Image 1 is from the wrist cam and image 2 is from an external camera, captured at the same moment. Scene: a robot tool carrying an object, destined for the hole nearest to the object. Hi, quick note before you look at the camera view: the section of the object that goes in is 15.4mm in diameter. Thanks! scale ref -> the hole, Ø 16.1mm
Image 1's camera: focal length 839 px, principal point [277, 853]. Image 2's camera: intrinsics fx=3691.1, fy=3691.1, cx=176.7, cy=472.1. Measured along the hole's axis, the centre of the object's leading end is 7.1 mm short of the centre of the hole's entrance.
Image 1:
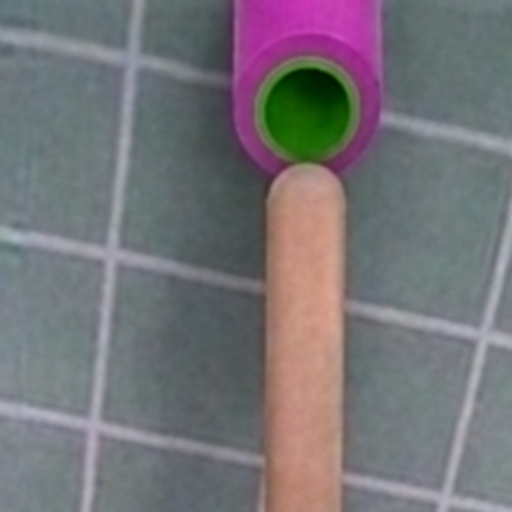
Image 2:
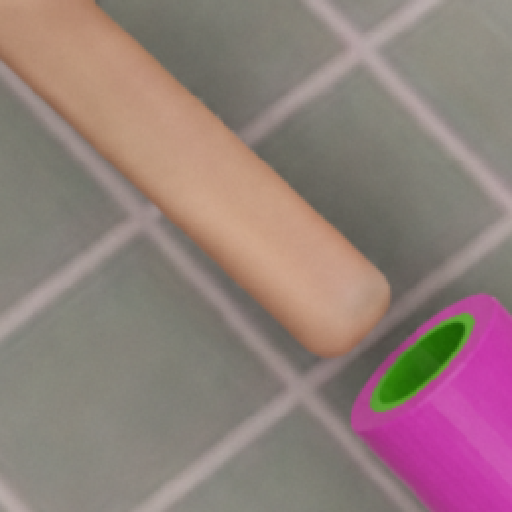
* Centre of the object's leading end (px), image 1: [306, 183]
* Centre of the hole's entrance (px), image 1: [307, 113]
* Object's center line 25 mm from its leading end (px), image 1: [305, 313]
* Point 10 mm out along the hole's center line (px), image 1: [307, 159]
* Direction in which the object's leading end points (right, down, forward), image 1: [0.01, -1.00, -0.03]
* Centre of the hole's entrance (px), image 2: [421, 362]
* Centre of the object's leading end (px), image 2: [365, 330]
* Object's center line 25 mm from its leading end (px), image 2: [239, 212]
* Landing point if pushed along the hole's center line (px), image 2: [398, 365]
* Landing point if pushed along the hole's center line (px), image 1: [306, 152]
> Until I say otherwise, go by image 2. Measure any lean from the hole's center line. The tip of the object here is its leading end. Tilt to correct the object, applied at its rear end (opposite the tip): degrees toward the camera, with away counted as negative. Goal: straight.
9°
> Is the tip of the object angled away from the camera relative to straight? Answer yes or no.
no
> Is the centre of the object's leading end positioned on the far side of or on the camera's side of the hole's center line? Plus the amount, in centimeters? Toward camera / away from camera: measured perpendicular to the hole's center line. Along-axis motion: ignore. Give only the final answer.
0.69 cm to the far side
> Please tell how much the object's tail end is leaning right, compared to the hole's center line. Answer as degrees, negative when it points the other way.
-3
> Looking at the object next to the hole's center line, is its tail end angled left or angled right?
Left
